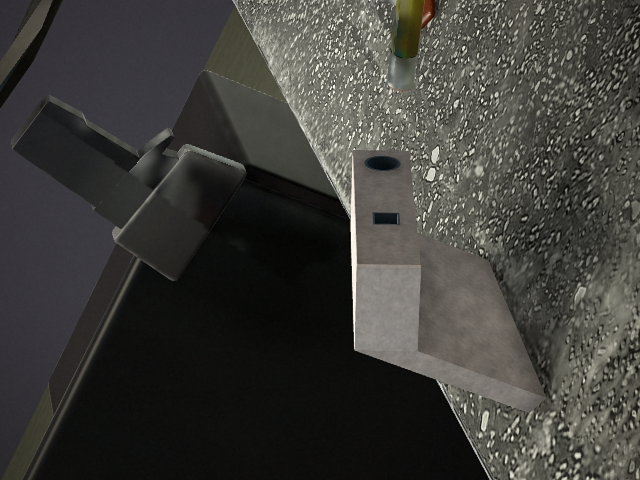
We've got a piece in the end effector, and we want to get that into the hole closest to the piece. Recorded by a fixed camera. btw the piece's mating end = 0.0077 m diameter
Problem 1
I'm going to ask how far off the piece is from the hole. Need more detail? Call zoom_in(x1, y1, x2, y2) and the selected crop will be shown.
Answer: zoom_in(260, 0, 520, 260)
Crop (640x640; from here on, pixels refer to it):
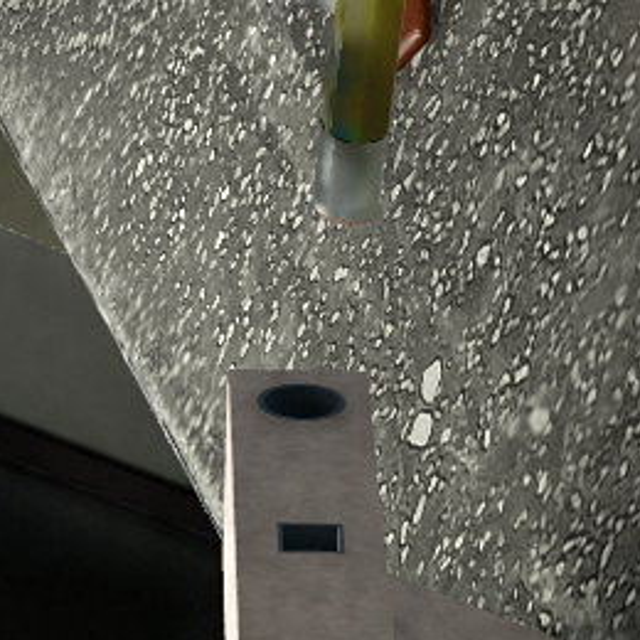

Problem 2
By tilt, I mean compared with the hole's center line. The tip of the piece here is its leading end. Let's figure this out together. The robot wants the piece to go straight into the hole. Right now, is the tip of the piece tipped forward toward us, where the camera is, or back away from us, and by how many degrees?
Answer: Back away from us, 9.5 degrees.

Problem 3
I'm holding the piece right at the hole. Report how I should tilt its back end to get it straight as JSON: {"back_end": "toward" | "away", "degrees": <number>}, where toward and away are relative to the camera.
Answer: {"back_end": "away", "degrees": 9.5}

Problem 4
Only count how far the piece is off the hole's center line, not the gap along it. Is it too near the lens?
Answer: No

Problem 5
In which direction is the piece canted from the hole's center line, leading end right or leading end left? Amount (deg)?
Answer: left, 4.4°

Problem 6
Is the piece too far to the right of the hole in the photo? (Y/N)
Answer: Y

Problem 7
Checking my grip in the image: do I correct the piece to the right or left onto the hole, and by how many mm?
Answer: Left, 4 mm

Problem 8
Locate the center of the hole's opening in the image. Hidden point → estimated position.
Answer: (301, 401)

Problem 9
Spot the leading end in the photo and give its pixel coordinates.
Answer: (344, 214)

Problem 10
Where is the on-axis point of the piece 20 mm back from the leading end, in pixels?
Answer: (364, 61)

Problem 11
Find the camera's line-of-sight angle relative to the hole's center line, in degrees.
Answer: 64.8°

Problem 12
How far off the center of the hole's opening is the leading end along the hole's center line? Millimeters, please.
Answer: 23 mm

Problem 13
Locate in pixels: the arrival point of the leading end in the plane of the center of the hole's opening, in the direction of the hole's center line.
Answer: (337, 397)
